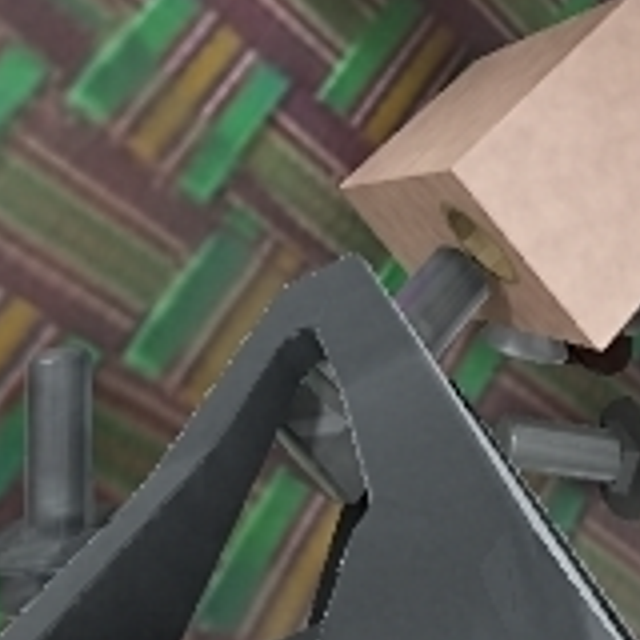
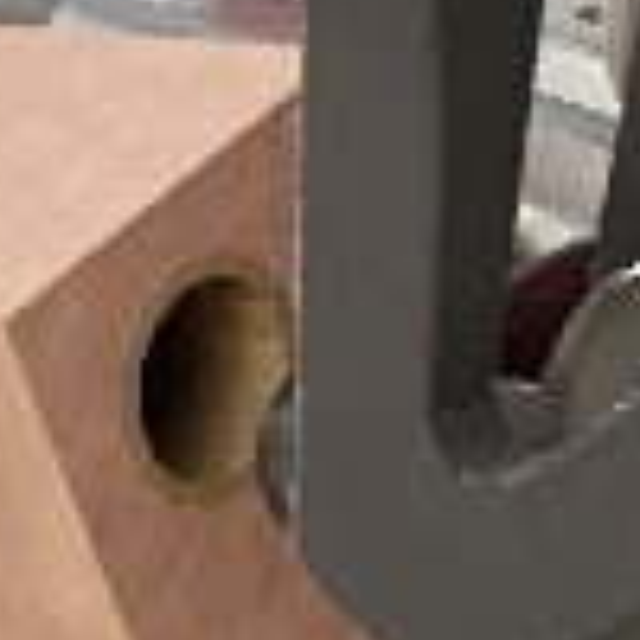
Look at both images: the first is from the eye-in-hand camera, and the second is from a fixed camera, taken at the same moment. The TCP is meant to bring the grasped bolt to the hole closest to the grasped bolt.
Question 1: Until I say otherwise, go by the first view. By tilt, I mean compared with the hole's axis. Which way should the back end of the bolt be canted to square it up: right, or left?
It should be canted left.

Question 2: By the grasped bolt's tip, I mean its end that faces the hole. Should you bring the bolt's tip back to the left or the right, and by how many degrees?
The right, 3°

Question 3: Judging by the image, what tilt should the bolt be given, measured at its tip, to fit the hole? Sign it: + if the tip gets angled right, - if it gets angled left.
3°

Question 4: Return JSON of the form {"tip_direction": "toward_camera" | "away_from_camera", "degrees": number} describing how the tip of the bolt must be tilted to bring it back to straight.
{"tip_direction": "toward_camera", "degrees": 4}

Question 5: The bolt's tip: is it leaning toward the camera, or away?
away

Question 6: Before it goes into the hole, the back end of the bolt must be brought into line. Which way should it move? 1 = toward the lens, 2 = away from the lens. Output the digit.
2

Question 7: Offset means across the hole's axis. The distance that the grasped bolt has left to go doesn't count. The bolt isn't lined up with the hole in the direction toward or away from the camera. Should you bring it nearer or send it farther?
Nearer

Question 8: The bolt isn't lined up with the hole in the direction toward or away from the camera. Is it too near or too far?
Too far
